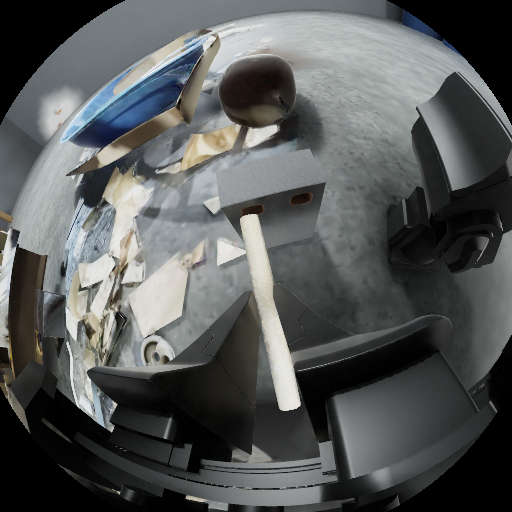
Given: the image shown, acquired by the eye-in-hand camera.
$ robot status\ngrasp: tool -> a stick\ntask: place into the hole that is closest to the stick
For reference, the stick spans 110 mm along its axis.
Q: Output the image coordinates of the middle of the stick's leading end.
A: (248,217)
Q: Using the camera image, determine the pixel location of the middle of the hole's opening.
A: (252,211)
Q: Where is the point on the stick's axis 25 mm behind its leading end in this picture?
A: (257,255)
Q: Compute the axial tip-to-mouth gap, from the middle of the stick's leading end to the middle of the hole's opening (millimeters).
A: 6 mm
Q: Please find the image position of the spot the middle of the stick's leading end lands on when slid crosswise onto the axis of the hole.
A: (254,219)
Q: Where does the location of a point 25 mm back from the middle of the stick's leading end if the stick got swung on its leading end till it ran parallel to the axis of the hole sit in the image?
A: (257,256)
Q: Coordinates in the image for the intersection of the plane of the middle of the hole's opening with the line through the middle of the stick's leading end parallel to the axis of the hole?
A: (246,208)
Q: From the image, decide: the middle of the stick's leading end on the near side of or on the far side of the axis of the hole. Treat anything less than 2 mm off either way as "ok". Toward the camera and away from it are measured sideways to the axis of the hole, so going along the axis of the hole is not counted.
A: Near side
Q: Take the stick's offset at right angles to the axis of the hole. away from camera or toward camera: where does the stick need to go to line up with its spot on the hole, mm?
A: away from camera, 4 mm
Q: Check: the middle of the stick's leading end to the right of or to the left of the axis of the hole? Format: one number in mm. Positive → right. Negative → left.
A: -3
